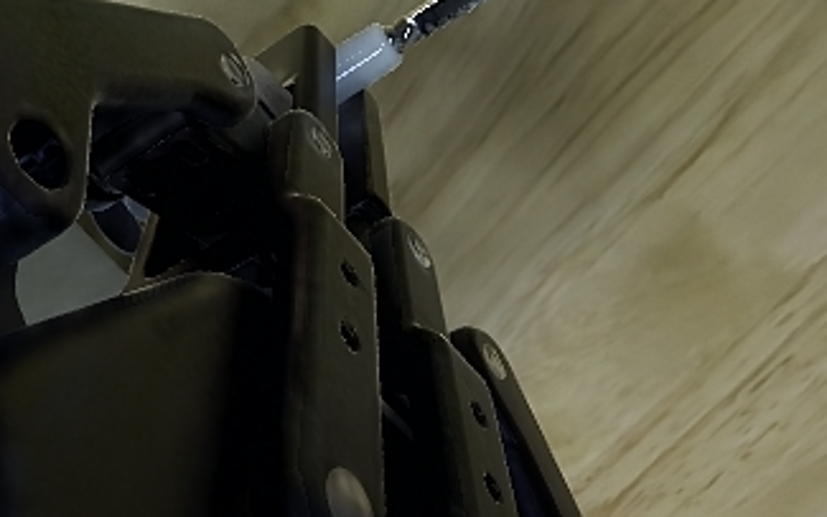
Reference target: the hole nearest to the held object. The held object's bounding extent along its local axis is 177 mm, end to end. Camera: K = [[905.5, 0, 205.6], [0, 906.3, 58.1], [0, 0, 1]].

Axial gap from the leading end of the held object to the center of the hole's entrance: 1.3 mm
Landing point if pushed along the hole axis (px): (126, 210)
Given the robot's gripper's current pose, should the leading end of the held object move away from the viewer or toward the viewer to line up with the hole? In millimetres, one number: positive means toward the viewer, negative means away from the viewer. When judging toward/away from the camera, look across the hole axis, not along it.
5.5
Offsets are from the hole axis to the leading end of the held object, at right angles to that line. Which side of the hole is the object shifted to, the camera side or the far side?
The far side, 5.5 mm.
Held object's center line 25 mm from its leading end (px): (230, 144)
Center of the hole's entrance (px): (116, 221)
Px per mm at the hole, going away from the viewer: 2.6
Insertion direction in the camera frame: [-0.73, 0.60, 0.32]
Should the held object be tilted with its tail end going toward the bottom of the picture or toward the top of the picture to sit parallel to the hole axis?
Up
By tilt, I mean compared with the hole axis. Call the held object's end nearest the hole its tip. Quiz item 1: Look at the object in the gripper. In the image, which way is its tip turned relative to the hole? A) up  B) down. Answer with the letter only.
A
